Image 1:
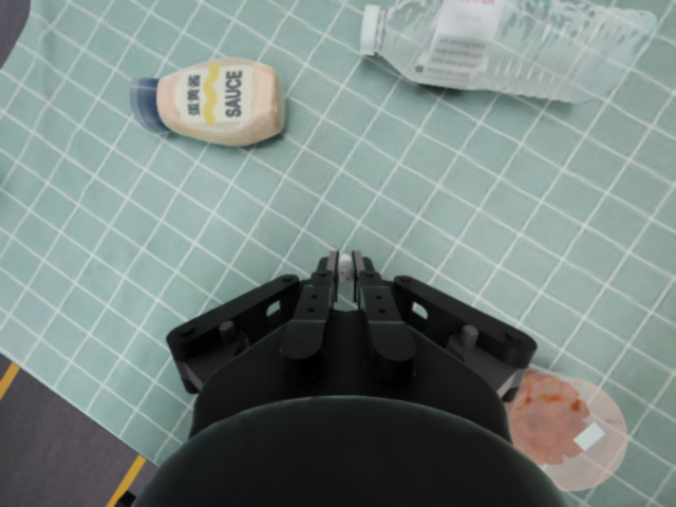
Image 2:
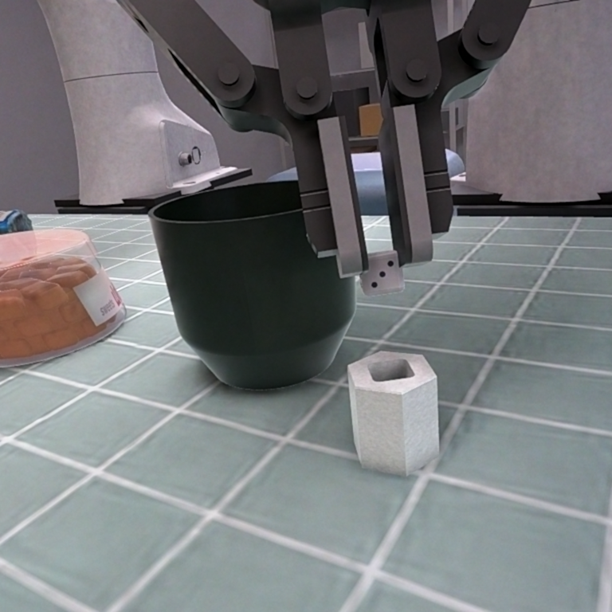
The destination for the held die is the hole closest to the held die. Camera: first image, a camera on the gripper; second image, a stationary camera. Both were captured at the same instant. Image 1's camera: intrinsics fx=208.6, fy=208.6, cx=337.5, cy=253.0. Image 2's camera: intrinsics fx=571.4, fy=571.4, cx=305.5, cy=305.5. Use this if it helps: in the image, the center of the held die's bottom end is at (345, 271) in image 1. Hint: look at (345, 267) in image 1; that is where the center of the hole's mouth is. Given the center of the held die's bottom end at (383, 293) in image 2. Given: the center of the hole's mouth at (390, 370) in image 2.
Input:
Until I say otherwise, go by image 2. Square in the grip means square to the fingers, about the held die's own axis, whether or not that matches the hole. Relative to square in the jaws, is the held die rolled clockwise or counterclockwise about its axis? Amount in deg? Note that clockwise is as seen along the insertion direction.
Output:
Clockwise, 1°
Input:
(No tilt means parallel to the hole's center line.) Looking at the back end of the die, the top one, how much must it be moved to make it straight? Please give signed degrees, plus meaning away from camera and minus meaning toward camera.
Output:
-14°
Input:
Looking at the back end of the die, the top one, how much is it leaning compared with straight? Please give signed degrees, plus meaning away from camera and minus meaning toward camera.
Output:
+14°
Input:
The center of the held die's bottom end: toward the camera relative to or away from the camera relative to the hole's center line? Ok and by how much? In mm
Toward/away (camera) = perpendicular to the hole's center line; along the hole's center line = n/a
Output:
Away, 1.5 mm
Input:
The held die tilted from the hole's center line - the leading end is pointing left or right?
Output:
Right
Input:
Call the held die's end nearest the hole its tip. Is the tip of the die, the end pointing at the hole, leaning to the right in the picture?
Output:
Yes
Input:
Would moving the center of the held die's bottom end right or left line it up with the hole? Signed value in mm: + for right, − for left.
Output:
0.7
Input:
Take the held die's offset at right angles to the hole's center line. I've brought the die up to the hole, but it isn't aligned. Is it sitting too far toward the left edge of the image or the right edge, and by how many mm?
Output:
The left edge, 0.7 mm
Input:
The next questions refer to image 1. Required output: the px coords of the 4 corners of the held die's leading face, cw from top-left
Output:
(338, 264), (352, 264), (351, 278), (338, 277)
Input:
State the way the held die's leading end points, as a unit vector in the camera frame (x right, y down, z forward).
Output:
[0.03, -0.23, 0.97]
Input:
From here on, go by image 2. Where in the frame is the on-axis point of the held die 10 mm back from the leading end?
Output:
(378, 257)
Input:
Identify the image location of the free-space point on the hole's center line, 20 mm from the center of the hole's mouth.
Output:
(386, 305)
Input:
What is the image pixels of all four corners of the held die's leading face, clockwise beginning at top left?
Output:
(361, 293), (400, 288), (406, 292), (364, 298)
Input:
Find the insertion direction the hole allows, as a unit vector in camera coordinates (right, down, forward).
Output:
[0.11, 0.93, 0.35]
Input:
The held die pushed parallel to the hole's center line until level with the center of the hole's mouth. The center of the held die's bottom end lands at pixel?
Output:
(387, 367)
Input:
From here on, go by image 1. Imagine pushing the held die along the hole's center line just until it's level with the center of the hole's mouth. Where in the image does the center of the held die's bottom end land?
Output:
(345, 269)
